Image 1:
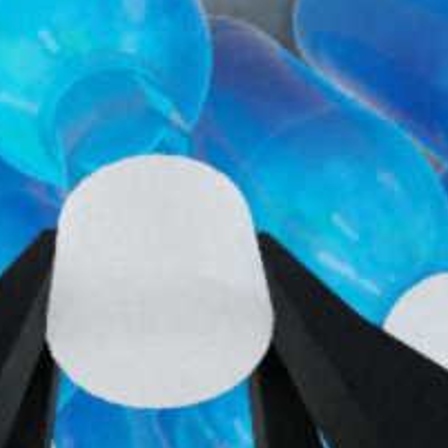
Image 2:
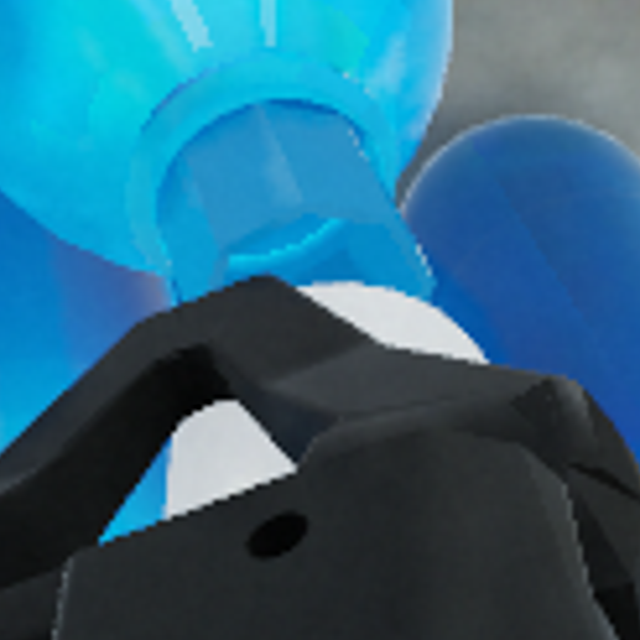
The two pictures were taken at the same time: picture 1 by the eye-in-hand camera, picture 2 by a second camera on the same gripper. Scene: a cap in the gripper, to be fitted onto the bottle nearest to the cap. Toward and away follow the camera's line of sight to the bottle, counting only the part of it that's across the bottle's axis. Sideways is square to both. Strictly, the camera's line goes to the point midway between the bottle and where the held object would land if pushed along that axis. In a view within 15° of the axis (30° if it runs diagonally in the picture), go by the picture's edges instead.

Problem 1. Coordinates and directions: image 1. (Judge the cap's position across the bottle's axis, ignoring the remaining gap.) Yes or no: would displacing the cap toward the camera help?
Yes
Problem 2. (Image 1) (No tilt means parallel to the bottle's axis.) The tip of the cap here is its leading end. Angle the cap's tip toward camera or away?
away
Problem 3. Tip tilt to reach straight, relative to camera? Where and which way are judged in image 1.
5° away from the camera.
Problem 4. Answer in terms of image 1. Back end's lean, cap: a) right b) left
b
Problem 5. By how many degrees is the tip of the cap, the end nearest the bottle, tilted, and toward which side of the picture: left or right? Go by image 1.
13° to the right
